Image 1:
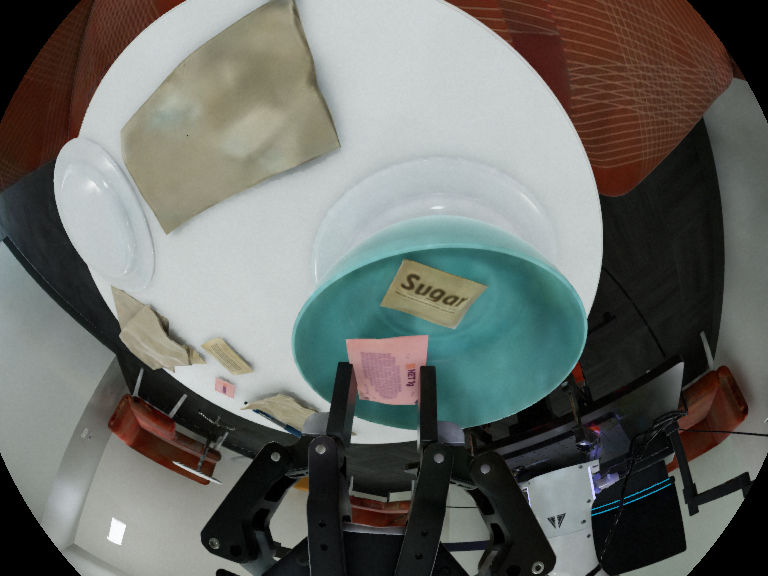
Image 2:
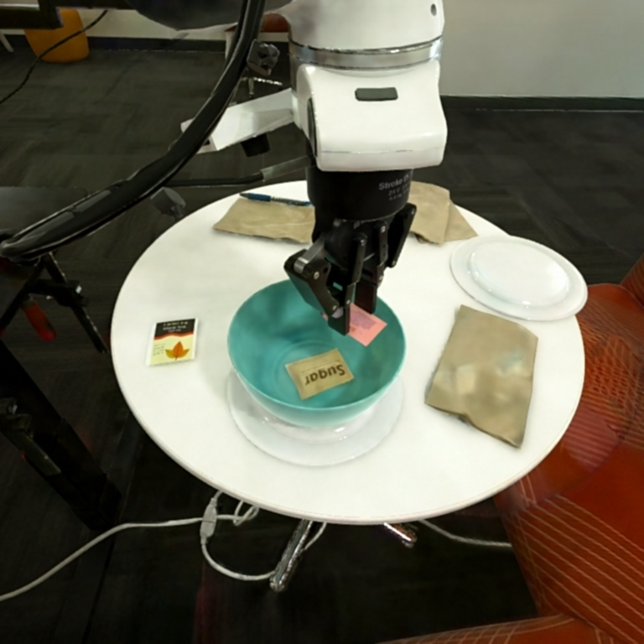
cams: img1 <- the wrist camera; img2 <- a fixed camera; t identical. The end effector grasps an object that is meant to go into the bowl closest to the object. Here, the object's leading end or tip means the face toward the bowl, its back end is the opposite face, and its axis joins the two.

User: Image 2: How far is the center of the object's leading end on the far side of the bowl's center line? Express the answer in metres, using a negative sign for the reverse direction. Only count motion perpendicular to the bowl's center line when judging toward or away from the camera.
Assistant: 0.008

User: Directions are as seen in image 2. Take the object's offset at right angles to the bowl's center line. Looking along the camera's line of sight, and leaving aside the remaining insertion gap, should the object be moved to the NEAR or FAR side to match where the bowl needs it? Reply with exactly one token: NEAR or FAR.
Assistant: NEAR

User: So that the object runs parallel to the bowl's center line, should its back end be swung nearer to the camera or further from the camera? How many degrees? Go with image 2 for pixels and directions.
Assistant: 0 degrees

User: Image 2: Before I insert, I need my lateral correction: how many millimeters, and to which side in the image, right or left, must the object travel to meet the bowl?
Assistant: 33 mm, left

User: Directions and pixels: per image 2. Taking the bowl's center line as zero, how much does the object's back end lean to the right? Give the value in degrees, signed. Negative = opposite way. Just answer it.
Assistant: 0
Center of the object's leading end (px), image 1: (392, 369)
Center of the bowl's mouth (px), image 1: (441, 375)
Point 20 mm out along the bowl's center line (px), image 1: (443, 407)
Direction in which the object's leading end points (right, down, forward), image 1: [0.07, -0.66, 0.75]
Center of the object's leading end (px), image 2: (352, 322)
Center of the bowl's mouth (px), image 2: (317, 333)
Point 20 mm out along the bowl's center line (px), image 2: (317, 318)
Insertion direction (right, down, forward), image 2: [-0.04, 0.69, 0.72]
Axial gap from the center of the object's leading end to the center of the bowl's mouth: 0.010 m
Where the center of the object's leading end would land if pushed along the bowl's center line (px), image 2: (351, 329)
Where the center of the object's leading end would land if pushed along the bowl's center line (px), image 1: (393, 353)

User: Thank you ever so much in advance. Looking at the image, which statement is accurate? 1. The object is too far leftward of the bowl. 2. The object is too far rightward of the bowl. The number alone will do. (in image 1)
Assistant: 1

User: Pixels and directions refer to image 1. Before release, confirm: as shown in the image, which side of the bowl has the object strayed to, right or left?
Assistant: Left
